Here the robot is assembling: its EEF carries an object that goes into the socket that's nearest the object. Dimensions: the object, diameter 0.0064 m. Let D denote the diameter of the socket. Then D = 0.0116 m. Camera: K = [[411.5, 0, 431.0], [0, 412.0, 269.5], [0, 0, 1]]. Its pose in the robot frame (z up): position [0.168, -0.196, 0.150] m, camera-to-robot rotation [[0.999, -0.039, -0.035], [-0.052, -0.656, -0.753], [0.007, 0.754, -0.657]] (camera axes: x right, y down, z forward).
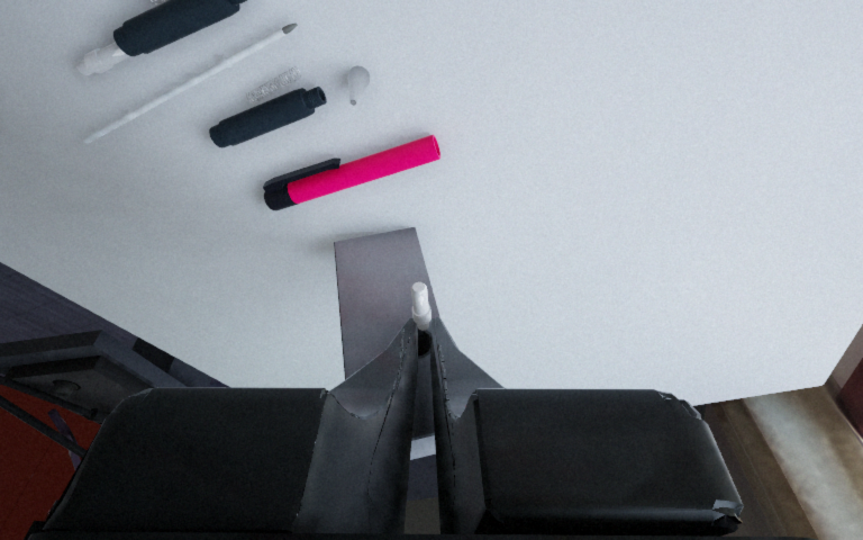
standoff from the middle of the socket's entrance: 15.7 mm
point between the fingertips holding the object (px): (423, 314)
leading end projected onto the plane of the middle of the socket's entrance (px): (425, 347)

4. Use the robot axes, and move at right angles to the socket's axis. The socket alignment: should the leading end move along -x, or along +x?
-x

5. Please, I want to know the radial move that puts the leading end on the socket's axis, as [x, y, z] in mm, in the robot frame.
[-3.5, 0.0, -2.3]

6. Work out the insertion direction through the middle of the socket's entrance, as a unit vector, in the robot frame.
[0.00, -1.00, 0.00]
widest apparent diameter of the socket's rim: 30 px
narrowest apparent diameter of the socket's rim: 26 px
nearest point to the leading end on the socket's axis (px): (413, 320)

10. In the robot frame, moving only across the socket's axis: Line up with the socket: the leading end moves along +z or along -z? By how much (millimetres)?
-z, 2.3 mm

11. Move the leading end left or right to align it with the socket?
left

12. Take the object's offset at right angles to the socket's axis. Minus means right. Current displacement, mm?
-3.2 mm
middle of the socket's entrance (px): (417, 343)

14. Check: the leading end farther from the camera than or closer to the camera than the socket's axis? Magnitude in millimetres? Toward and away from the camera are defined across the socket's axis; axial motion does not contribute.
closer, 2.7 mm
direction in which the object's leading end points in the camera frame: [0.05, 0.65, 0.76]
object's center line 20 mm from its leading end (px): (419, 290)
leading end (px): (423, 325)
